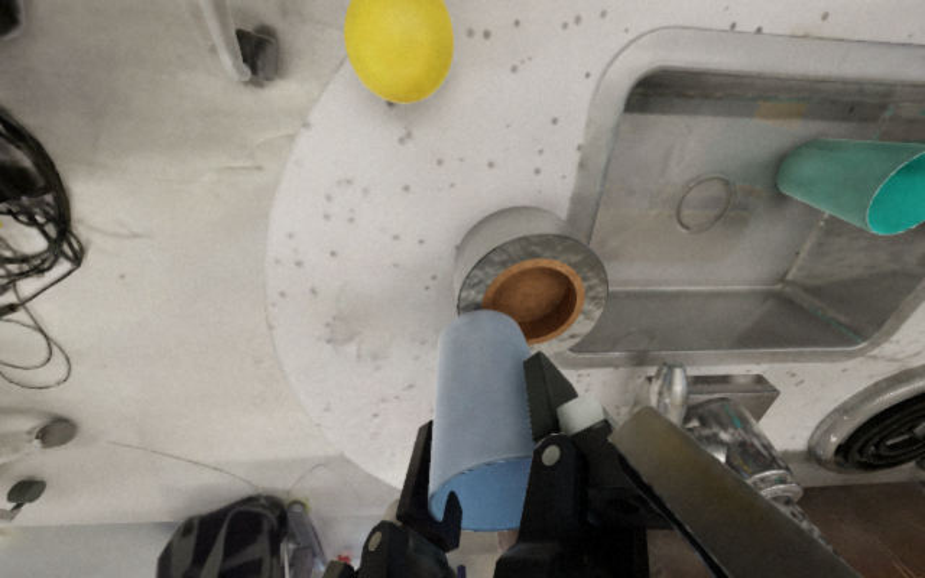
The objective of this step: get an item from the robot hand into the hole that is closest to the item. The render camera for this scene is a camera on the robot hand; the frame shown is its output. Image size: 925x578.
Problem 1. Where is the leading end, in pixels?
(479, 340)

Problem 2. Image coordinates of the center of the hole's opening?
(533, 305)

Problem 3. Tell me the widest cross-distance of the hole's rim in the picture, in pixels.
89

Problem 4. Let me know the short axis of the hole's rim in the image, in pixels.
70

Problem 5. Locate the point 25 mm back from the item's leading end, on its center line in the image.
(488, 386)

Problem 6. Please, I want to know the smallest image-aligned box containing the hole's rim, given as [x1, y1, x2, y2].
[489, 266, 576, 339]

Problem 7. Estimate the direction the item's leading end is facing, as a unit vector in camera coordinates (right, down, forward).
[-0.09, -0.59, 0.80]

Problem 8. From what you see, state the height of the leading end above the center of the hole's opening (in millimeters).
10

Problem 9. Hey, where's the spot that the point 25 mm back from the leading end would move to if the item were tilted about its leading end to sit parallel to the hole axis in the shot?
(487, 382)

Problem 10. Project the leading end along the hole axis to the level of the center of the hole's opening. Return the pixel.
(477, 326)

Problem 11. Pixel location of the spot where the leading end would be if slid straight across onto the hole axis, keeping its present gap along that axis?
(539, 318)

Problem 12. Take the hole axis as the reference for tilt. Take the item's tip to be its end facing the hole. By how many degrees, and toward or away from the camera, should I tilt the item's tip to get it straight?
5 degrees, away from the camera.

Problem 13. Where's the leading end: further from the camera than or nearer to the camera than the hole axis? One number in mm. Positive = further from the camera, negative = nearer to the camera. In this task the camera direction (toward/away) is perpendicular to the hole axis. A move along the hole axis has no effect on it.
3

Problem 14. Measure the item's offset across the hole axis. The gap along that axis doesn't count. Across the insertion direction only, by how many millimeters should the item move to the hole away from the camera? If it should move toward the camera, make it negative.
-3 mm

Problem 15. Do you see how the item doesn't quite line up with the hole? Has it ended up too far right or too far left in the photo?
It's ended up too far left.

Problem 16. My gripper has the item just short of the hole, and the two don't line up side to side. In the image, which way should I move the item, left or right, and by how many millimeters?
Right, 28 mm

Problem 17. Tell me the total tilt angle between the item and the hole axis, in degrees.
5
